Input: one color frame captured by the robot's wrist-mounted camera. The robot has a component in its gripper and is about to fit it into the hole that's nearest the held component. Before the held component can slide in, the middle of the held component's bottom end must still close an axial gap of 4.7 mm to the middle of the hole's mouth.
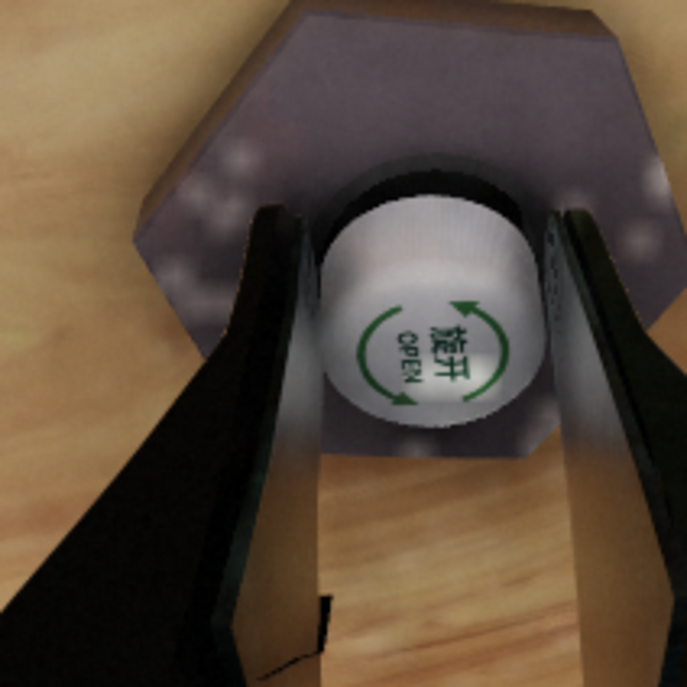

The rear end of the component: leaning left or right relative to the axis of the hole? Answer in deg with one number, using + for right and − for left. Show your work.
Leading end at [429, 283]
10 mm back along its center line: [431, 329]
If it were straight, that would be at [439, 321]
The difference has a component of 9.1 px left
At about 7.53 px/mm, that's 9.1 / 7.53 = 1.2 mm
Its rear end leans asin(1.2 / 10) = 7° that way, so its leading end points right
Answer: -7
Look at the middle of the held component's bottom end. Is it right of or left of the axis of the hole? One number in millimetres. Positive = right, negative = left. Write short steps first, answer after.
Leading end at [429, 283], hole at [429, 267]
Gap along the axis ≈ 4.7 mm
Pushed straight in, it lands at [425, 266]
Its miss has a component of 3.5 px left
Scale that way ≈ 6.91 px/mm
Offset = 3.5 / 6.91 = 0.5 mm
Answer: -0.5
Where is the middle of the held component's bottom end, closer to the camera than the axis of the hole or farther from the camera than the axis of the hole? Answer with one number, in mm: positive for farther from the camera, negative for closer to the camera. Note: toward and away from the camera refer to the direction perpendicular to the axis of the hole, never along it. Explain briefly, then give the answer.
Leading end at [429, 283], hole at [429, 267]
Gap along the axis ≈ 4.7 mm
Pushed straight in, it lands at [425, 266]
Its miss has a component of 1.9 px closer to the camera
Scale that way ≈ 5.82 px/mm
Offset = 1.9 / 5.82 = 0.3 mm
Answer: -0.3
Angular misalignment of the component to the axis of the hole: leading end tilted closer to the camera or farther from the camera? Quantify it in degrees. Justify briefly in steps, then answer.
Leading end at [429, 283]
10 mm back along its center line: [431, 329]
If it were straight, that would be at [439, 321]
The difference has a component of 6.6 px farther from the camera
At about 6.09 px/mm, that's 6.6 / 6.09 = 1.1 mm
Its rear end leans asin(1.1 / 10) = 6° that way, so its leading end points closer to the camera
Answer: 6° closer
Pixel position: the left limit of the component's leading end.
[324, 299]
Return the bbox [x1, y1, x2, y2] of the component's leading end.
[321, 195, 536, 360]
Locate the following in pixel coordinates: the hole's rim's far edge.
[450, 351]
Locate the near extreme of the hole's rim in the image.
[405, 173]
